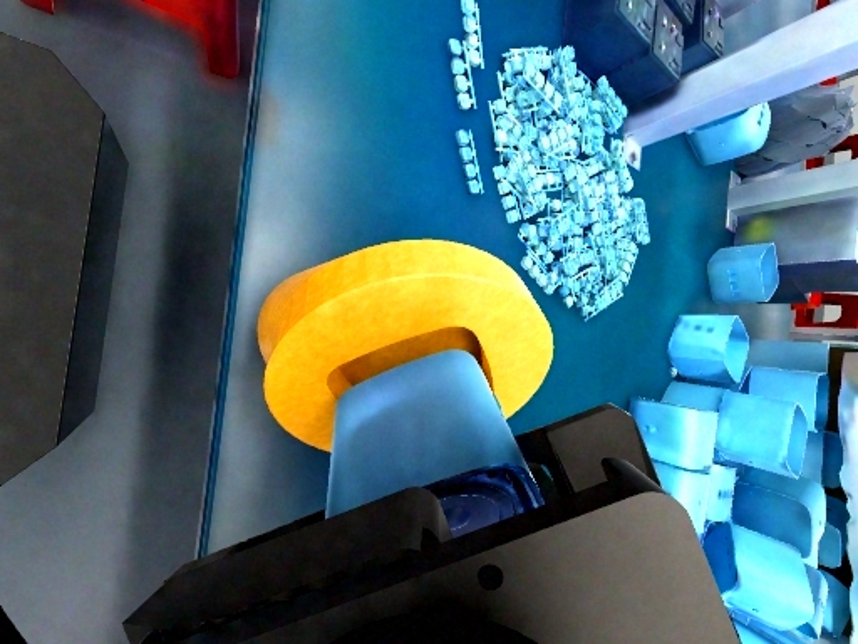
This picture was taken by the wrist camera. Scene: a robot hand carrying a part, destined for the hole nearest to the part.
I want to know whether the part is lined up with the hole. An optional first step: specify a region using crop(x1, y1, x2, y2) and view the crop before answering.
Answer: crop(240, 240, 540, 540)
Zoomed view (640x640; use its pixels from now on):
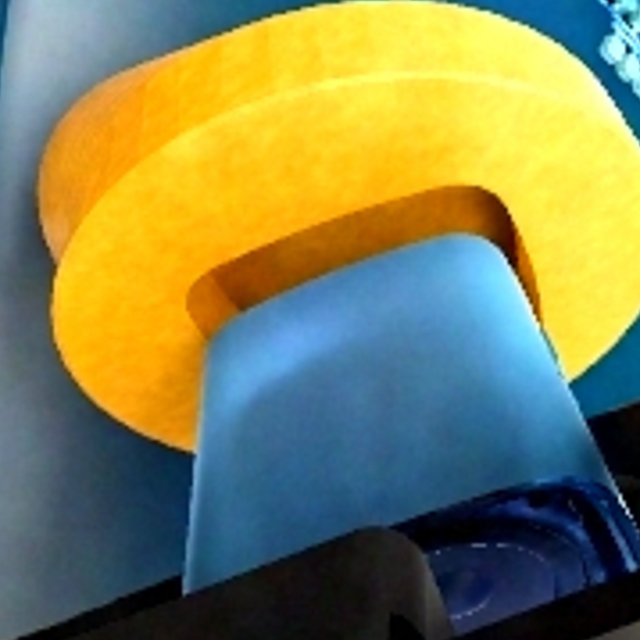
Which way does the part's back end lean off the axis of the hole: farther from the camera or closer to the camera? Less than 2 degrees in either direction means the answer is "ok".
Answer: closer
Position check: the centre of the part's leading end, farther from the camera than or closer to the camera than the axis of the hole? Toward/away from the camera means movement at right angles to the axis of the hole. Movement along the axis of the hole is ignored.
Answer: farther
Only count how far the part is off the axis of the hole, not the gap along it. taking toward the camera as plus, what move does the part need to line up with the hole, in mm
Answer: +10 mm
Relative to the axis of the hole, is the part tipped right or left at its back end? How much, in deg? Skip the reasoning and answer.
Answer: 0 degrees
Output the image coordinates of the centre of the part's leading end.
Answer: (391, 380)
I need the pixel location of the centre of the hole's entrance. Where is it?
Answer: (380, 319)
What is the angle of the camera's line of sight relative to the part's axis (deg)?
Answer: 45
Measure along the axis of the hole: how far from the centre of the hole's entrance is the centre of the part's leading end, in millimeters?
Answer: 11 mm
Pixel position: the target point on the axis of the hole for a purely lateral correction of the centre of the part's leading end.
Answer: (388, 358)
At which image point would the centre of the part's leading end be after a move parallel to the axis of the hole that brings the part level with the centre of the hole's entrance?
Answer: (383, 342)
